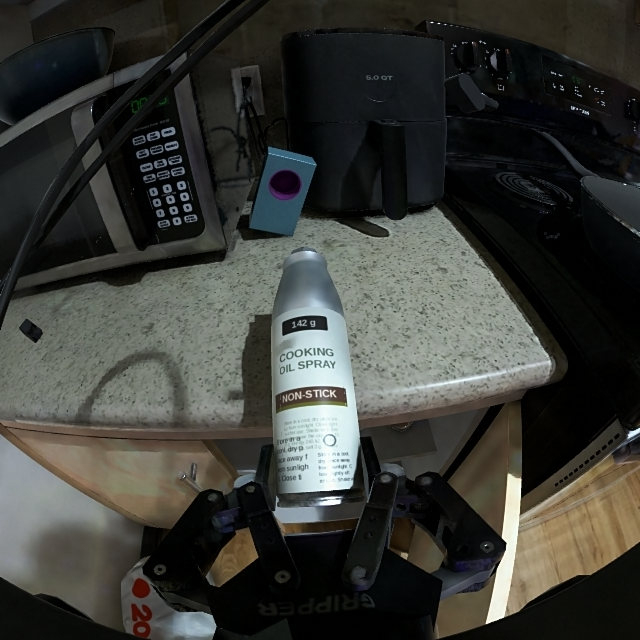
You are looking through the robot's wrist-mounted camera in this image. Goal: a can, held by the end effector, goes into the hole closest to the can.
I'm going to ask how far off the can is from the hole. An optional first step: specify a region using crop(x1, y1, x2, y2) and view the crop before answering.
crop(130, 100, 510, 480)
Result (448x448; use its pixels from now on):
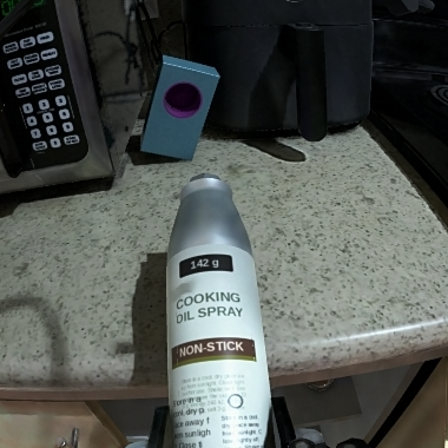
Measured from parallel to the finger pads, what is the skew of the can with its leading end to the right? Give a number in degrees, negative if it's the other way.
0
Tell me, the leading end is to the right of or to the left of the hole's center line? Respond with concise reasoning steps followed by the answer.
Leading end at (205, 185), hole at (182, 100)
Gap along the axis ≈ 195.1 mm
Pushed straight in, it lands at (184, 98)
Its miss has a component of 2.2 px to the right
Scale that way ≈ 0.89 px/mm
Offset = 2.2 / 0.89 = 2.5 mm
Answer: Right
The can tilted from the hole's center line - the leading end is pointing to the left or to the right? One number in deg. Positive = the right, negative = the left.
+7
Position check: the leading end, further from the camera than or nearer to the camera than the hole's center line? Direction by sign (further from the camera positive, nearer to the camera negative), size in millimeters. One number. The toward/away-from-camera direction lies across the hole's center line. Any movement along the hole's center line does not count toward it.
-2.3
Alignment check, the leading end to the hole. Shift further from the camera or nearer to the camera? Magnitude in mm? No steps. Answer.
2.3 mm further
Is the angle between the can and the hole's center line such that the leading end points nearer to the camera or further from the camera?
Nearer
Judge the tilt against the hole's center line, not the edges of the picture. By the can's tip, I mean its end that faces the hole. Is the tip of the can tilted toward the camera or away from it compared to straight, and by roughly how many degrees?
Toward the camera, 15°
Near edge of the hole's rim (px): (179, 83)
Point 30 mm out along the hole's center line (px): (184, 109)
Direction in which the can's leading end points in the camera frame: [-0.08, -0.85, 0.52]
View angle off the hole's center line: 19°
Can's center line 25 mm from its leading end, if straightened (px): (210, 205)
